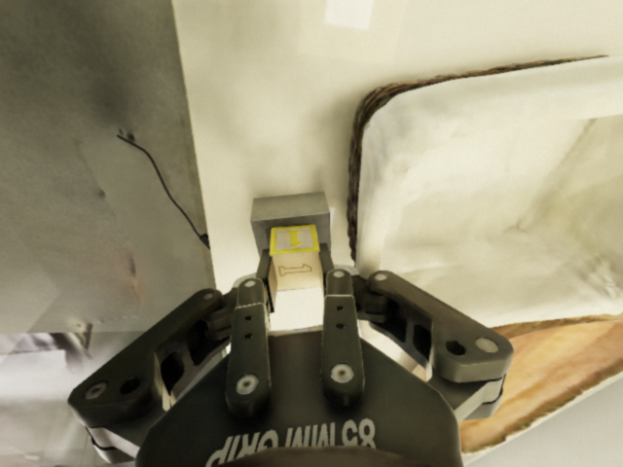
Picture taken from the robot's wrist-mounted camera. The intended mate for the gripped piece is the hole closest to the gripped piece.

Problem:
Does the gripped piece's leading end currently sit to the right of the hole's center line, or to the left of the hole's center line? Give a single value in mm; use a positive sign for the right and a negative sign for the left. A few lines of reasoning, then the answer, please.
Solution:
Leading end at (294, 243), hole at (289, 243)
Gap along the axis ≈ 2.9 mm
Pushed straight in, it lands at (294, 241)
Its miss has a component of 4.8 px to the right
Scale that way ≈ 1.39 px/mm
Offset = 4.8 / 1.39 = 3.5 mm
Answer: 3.5

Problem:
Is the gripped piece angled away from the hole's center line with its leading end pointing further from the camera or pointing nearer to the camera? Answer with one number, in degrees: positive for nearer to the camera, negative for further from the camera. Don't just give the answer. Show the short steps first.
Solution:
If it were straight, the gripped piece would be seen about 40° from end-on
It's seen about 36° from end-on
Its rear end leans 40 - 36 = 4° nearer to the camera, so its leading end points further from the camera
Answer: -4

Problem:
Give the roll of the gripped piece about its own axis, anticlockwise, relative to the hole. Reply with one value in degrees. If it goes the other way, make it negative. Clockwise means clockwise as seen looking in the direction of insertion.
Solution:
-2

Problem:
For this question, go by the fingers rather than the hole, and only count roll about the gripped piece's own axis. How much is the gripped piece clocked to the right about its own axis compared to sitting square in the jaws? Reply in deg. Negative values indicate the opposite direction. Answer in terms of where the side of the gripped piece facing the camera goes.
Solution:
1

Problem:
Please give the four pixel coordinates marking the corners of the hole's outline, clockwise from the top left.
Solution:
(264, 228), (309, 223), (312, 256), (271, 261)

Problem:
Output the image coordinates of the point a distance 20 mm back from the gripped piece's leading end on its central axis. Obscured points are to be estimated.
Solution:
(295, 261)

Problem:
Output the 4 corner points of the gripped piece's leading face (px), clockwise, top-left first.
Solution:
(270, 227), (315, 223), (316, 258), (276, 261)

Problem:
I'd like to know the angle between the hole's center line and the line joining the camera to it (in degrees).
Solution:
40°

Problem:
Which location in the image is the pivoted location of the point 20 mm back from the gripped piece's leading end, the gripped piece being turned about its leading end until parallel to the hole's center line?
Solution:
(296, 263)
